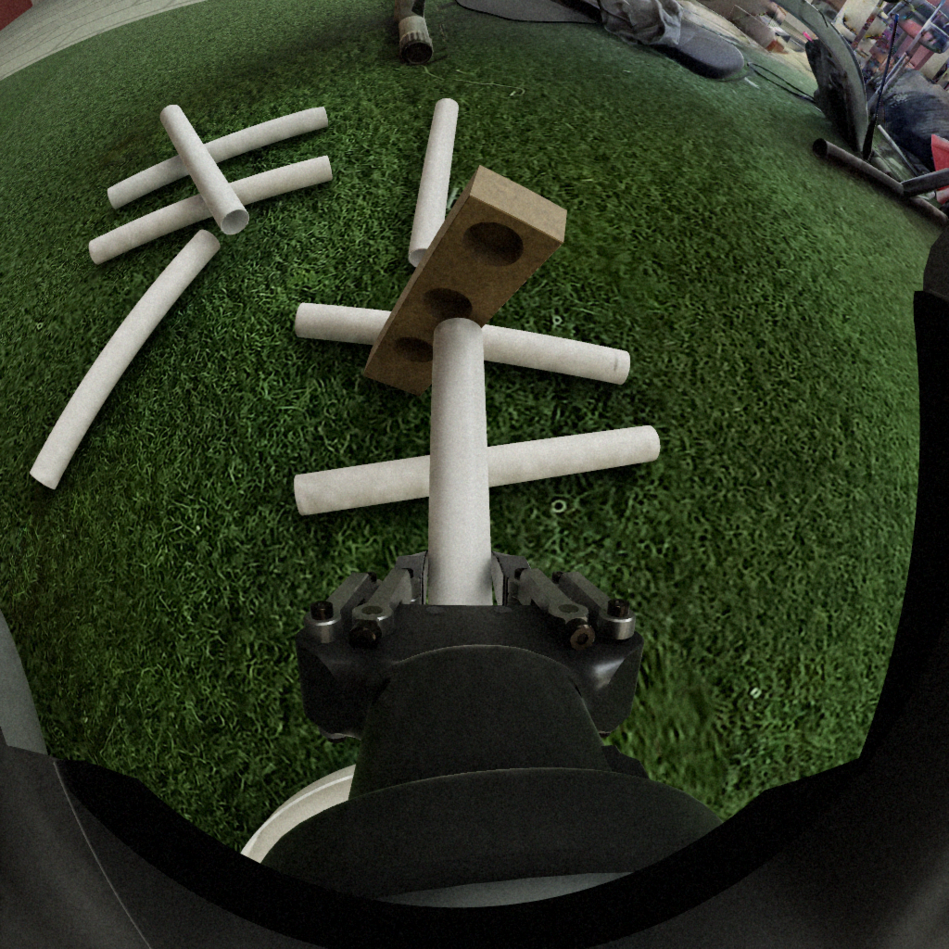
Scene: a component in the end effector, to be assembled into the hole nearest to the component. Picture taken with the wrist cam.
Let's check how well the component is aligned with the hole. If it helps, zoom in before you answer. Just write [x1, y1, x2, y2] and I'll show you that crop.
[320, 230, 620, 530]
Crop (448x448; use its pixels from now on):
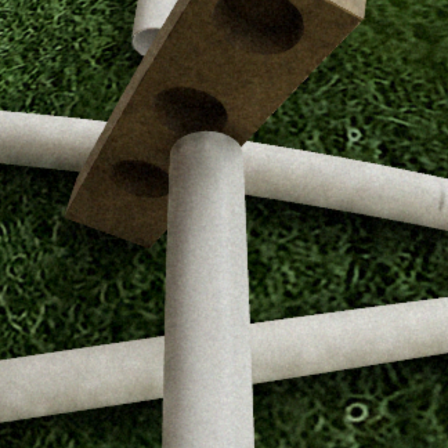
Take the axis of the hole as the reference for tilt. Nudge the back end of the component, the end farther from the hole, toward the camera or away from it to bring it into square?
Away from it
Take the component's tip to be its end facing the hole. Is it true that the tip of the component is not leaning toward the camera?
Yes
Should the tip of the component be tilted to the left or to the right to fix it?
The tip should be tilted to the right.
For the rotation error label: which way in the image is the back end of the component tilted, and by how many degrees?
Right, 10°
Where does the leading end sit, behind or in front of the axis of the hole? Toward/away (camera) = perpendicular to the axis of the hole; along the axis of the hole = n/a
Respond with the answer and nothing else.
Behind
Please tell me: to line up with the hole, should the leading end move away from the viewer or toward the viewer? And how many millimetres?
Toward, 17.1 mm
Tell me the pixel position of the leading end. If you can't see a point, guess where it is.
[206, 155]
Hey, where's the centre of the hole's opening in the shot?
[189, 112]
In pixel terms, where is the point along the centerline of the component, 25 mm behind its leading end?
[206, 203]
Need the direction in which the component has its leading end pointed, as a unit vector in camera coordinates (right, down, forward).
[-0.02, -0.90, 0.43]
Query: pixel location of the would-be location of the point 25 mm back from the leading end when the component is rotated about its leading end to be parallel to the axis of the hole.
[193, 206]
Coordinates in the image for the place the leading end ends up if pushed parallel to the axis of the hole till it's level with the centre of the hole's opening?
[209, 144]
